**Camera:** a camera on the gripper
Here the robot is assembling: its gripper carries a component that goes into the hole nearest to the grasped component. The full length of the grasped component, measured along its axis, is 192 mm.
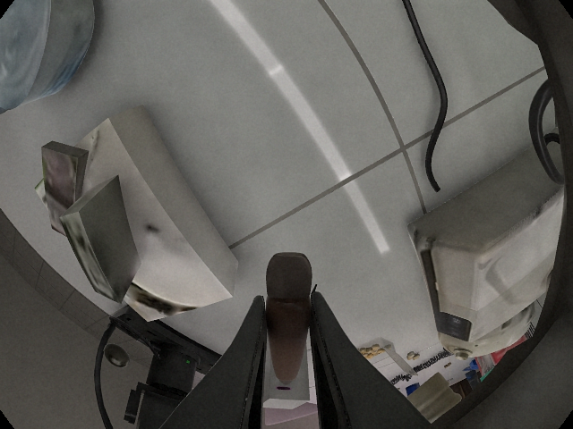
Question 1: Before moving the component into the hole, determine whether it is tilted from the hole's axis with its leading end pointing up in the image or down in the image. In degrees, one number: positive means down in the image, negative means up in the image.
-5
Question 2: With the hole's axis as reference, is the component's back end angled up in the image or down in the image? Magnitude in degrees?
down, 5°
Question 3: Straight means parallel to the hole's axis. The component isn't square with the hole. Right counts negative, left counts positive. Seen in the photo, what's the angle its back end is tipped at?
17°
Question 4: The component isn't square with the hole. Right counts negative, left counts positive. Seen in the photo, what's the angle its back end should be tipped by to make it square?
-17°
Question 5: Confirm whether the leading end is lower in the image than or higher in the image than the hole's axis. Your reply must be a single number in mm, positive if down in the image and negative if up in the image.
-2.8
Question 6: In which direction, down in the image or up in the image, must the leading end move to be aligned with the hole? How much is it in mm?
down, 2.8 mm
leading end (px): [286, 384]
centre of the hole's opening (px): [283, 388]
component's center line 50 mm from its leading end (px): [286, 373]
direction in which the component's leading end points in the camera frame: [-0.01, 0.78, 0.62]
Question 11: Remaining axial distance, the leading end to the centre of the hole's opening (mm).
Hard to tell from this far: roughly 0 to 12 mm. A closer look would settle it.
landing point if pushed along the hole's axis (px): [284, 385]
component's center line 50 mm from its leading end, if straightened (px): [305, 368]
